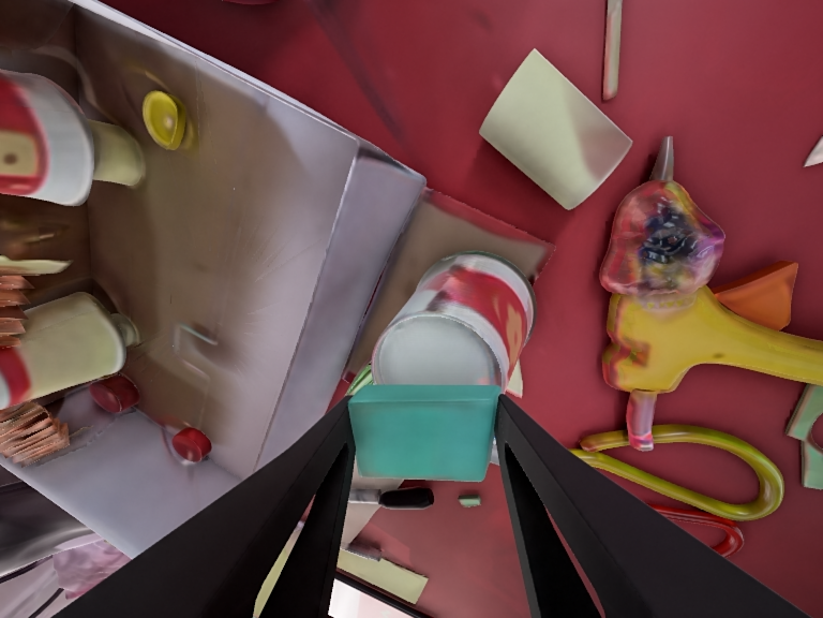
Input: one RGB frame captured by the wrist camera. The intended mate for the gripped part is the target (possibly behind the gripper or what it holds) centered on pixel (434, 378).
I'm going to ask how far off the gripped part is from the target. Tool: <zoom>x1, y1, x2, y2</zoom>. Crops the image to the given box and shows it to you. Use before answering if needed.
<zoom>310, 230, 640, 560</zoom>
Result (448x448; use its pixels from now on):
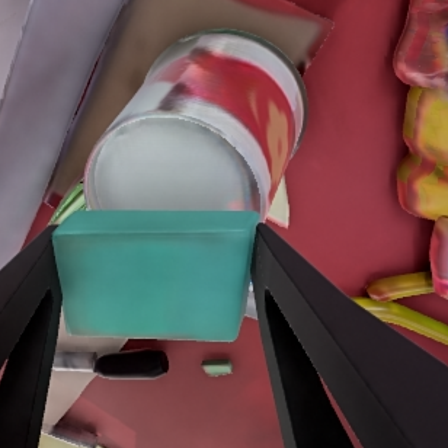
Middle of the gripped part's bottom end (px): (163, 266)
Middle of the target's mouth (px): (169, 201)
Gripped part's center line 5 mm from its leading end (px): (163, 282)
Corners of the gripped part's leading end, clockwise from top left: (67, 207), (260, 208), (244, 315), (83, 312)
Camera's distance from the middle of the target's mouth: 12.1 cm
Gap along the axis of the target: 1.30 cm
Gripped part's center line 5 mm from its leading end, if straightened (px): (158, 279)
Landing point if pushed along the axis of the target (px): (173, 235)
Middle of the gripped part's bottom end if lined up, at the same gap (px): (158, 229)
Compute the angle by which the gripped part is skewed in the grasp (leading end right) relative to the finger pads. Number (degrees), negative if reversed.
0
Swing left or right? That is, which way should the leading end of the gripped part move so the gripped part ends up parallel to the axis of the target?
Right
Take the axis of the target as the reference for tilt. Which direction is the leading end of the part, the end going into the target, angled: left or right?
left
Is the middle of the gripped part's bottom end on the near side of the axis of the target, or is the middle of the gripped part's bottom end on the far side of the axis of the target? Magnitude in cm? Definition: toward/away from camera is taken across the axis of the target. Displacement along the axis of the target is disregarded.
Far side, 1.07 cm
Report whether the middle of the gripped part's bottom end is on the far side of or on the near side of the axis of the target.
Far side
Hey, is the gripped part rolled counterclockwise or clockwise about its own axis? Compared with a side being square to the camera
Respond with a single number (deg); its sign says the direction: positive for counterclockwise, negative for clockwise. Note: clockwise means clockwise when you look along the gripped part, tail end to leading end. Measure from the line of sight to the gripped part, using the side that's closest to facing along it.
-1
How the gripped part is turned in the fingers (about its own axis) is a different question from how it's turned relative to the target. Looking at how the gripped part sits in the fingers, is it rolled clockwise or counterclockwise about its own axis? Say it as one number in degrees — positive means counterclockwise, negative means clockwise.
-1
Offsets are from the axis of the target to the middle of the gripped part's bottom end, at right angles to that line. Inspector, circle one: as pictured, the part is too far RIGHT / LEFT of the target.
Right
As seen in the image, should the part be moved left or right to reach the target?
Left
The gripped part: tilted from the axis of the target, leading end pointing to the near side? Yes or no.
Yes
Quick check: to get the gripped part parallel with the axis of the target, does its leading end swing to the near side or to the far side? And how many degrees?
Far side, 5 degrees
